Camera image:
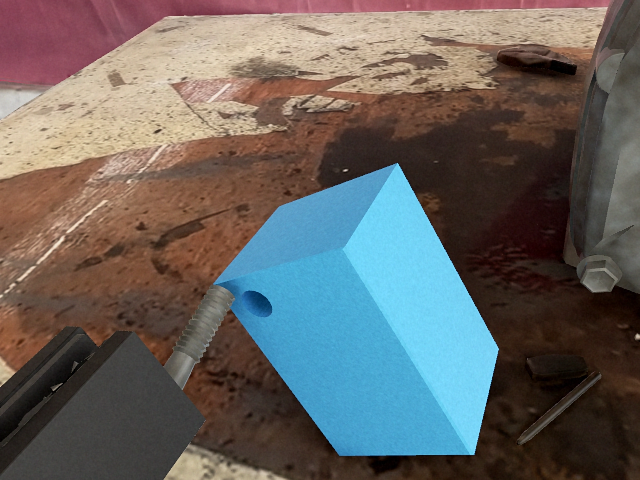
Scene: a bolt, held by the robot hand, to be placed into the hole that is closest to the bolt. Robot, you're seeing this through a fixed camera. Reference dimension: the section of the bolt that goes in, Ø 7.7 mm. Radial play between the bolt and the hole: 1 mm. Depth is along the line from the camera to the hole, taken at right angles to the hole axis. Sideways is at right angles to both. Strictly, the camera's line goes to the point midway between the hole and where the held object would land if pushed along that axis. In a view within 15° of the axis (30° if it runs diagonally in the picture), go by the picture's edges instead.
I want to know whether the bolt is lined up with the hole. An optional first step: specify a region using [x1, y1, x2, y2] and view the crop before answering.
[90, 230, 280, 420]
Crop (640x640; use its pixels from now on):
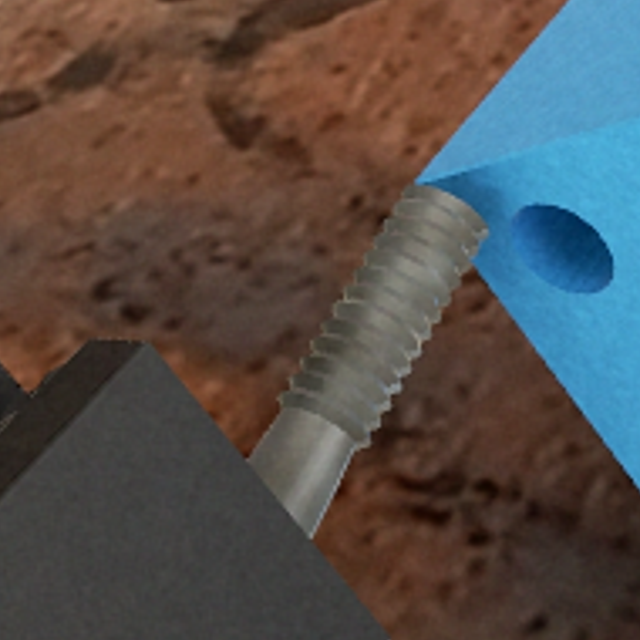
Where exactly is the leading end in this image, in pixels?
(445, 213)
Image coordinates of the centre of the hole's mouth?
(561, 249)
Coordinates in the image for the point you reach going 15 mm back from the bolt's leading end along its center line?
(352, 372)
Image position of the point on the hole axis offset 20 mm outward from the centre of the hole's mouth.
(436, 421)
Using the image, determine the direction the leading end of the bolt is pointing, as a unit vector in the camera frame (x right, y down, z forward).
[0.38, -0.76, 0.53]
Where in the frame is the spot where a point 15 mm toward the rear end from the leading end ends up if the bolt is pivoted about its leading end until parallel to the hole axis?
(341, 339)
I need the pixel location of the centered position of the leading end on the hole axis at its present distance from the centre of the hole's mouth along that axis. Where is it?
(533, 288)
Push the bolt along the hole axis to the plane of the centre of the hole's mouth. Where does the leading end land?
(476, 175)
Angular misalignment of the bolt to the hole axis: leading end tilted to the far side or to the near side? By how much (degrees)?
14 deg to the near side
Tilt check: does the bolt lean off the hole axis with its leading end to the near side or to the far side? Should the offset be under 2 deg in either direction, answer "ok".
near side
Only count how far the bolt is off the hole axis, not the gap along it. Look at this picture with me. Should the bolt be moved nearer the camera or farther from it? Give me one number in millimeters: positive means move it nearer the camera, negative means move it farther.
-1.0 mm
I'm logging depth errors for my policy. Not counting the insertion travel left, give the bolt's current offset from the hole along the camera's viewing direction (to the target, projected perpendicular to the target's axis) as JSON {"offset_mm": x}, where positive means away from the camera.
{"offset_mm": -1.0}
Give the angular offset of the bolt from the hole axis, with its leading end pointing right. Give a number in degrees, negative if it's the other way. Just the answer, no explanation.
-8
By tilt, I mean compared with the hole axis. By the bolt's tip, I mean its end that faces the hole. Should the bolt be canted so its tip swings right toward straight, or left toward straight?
Right
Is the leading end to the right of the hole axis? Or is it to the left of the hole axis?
left
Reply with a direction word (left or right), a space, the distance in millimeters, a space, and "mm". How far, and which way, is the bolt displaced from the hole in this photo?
left 9.3 mm
